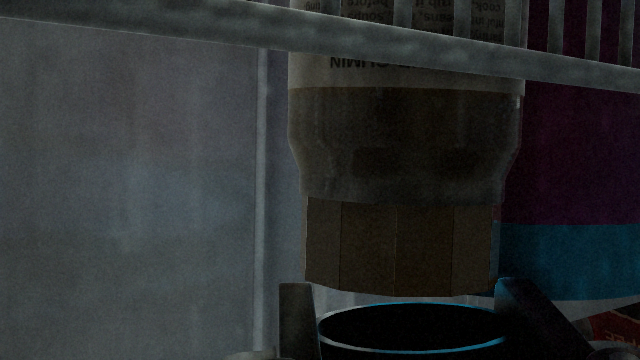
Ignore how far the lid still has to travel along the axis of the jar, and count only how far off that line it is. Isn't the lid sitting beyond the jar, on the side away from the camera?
Yes

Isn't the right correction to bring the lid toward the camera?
Yes

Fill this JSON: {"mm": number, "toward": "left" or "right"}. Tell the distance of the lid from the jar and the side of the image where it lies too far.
{"mm": 3.3, "toward": "right"}

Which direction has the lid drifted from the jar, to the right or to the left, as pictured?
It has drifted to the right.

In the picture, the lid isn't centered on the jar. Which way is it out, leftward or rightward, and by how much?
Rightward, 3.3 mm

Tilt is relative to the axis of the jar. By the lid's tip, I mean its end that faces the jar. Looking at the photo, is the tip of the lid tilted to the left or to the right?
To the left.

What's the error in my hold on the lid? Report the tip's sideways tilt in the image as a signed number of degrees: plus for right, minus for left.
-4°
